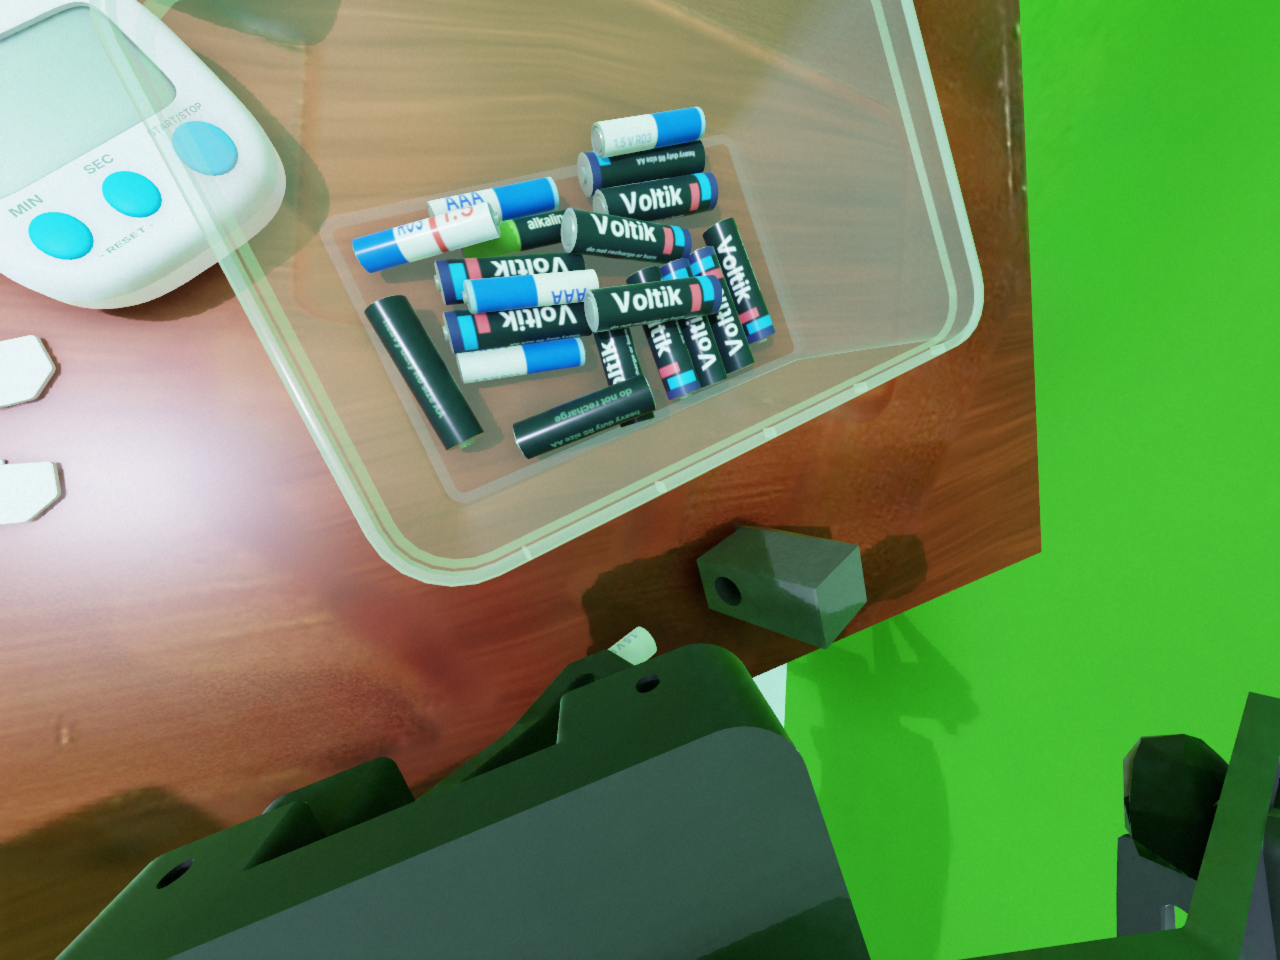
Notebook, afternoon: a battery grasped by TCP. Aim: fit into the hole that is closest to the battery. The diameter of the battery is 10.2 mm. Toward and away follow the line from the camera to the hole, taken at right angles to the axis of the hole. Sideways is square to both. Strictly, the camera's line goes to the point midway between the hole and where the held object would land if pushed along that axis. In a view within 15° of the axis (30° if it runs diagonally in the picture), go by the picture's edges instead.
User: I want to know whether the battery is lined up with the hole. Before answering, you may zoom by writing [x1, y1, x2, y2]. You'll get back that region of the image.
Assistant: [570, 520, 760, 710]
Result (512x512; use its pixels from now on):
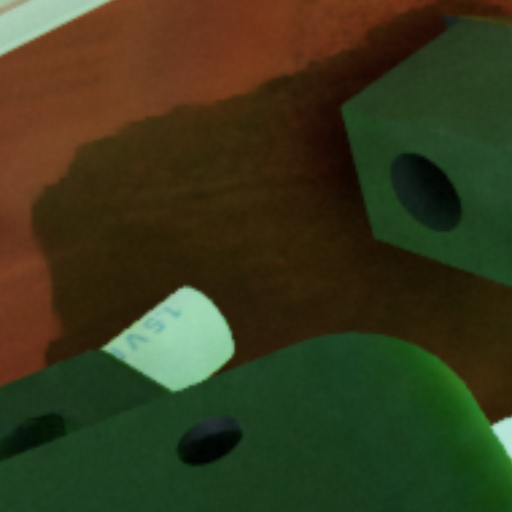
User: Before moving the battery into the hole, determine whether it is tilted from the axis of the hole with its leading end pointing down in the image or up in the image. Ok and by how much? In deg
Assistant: 0°
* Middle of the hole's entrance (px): [425, 192]
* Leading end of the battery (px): [207, 321]
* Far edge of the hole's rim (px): [404, 208]
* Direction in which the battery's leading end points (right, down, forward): [0.73, -0.37, 0.58]
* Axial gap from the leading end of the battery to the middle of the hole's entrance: 39.7 mm
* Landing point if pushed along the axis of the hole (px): [406, 163]
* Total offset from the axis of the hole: 4.8 mm
